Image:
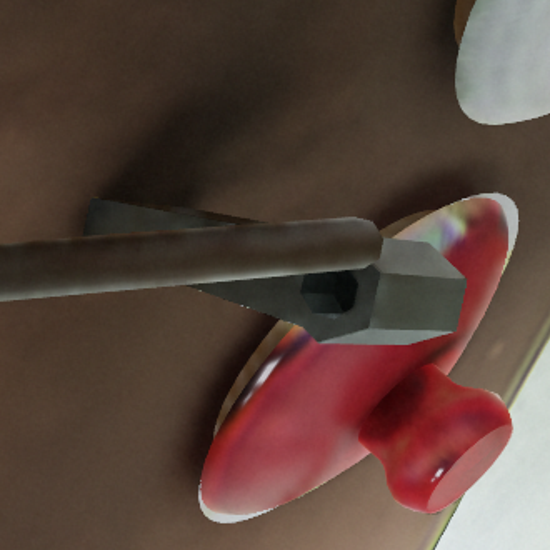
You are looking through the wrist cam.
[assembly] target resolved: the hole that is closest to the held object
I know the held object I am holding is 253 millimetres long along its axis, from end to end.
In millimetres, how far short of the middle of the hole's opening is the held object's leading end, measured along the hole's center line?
1.3 mm
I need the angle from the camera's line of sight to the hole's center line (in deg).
23°
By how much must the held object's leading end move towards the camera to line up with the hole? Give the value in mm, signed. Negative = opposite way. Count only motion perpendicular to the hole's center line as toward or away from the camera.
-5.0
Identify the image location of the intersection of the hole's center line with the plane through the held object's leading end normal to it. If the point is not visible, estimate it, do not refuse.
(325, 288)
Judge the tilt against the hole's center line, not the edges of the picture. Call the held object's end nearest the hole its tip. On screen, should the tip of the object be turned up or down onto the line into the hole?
down
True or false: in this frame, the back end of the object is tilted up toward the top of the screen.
False
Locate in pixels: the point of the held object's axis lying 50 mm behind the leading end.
(188, 258)
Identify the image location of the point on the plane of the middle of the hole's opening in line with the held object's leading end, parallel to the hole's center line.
(368, 242)
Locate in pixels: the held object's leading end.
(364, 242)
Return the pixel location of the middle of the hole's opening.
(329, 288)
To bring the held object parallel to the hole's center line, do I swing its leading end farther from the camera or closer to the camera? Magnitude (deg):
Closer, 1°
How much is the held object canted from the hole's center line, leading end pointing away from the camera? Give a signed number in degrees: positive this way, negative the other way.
+1
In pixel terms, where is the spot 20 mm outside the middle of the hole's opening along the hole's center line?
(261, 284)
